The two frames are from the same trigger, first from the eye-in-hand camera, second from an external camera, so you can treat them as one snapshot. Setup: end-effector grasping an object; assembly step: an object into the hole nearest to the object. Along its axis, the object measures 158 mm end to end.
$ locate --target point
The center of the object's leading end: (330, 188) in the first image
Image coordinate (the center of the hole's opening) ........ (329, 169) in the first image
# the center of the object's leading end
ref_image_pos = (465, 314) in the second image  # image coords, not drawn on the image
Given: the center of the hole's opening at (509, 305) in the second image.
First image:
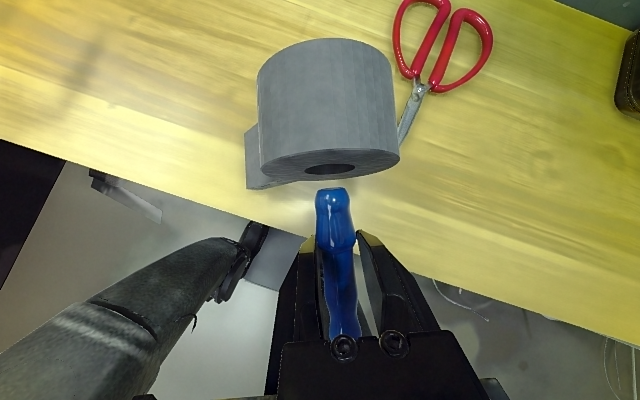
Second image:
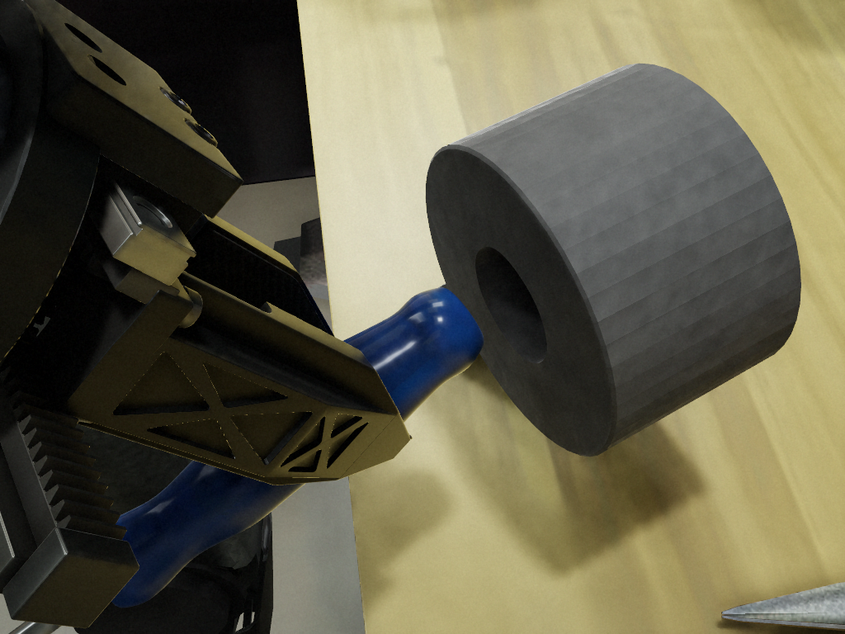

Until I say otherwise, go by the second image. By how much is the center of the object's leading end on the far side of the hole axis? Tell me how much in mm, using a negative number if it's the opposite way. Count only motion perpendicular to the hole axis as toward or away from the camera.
-3

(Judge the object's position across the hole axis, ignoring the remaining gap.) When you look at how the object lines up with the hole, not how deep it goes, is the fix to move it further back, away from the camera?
Yes

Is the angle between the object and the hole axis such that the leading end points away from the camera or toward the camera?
Toward

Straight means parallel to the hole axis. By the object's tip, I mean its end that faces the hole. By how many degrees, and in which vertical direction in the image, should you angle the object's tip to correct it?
9° down
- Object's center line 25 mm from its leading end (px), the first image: (335, 234)
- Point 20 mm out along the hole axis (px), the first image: (332, 206)
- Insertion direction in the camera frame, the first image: [-0.07, -0.99, 0.08]
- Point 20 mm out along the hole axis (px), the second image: (429, 346)
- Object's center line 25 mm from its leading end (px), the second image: (367, 385)
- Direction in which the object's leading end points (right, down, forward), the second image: [0.80, -0.58, 0.13]
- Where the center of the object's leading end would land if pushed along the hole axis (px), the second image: (508, 292)
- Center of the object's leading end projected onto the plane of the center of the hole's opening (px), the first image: (329, 168)

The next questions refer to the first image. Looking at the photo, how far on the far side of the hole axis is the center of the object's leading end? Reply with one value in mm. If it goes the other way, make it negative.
-4

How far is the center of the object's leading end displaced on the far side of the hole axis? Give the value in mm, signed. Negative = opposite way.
-4

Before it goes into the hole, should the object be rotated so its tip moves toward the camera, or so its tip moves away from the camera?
It should be rotated so its tip moves away from the camera.

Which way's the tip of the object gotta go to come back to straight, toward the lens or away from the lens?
Away
